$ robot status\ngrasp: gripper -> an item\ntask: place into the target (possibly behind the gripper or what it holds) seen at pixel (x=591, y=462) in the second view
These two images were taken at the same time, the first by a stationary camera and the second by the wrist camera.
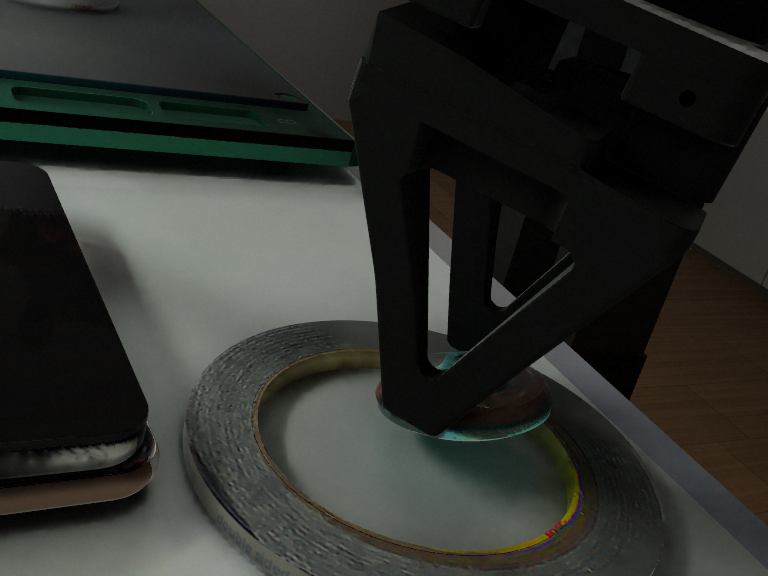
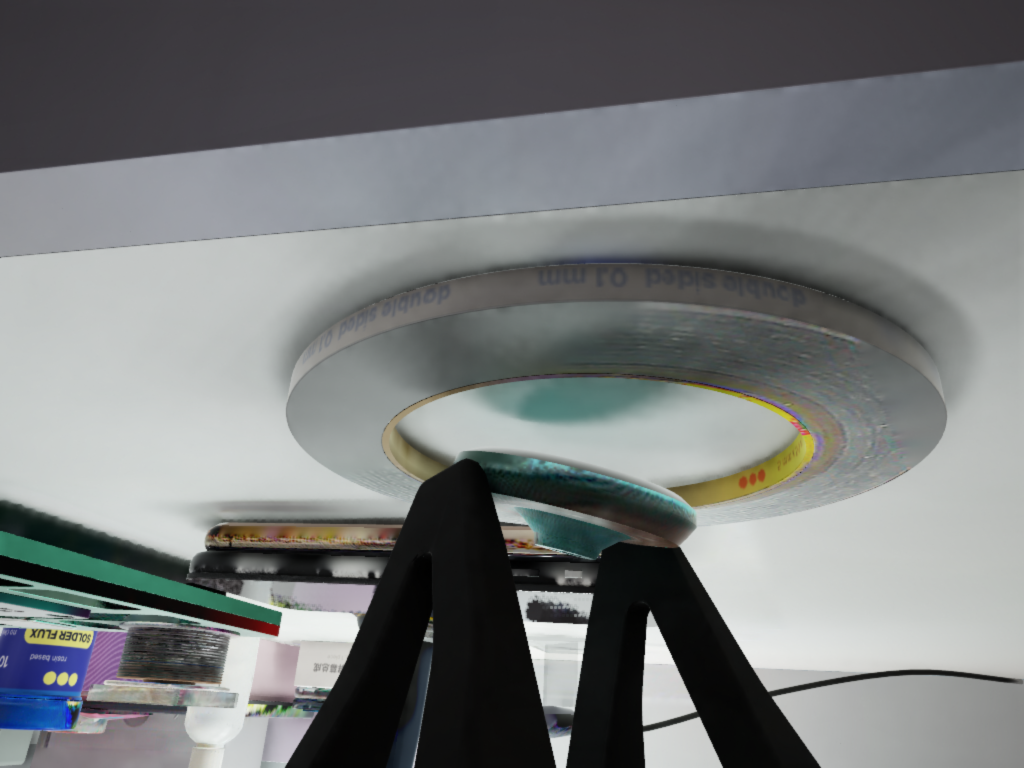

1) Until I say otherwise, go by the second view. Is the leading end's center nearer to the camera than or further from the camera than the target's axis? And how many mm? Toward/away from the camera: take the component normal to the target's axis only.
nearer, 12 mm
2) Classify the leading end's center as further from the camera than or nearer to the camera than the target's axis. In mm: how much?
nearer, 12 mm
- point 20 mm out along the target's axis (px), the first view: [438, 367]
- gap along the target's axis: 6 mm
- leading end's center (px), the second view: [577, 474]
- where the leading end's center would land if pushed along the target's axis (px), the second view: [577, 441]
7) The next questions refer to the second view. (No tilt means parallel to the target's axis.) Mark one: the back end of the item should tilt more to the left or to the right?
right
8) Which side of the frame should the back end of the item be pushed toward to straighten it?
Right
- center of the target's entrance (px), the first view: [417, 436]
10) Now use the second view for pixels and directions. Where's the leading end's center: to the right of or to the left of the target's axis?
left
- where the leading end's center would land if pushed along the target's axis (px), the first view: [456, 429]
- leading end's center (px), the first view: [463, 409]
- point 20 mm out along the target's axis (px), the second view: [590, 565]
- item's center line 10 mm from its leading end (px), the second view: [564, 529]
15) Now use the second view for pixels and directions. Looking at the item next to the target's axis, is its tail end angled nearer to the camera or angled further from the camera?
further
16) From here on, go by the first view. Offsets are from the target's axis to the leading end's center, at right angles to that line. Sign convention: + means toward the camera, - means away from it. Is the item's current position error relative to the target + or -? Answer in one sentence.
The error is -.
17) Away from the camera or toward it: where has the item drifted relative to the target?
Away from it
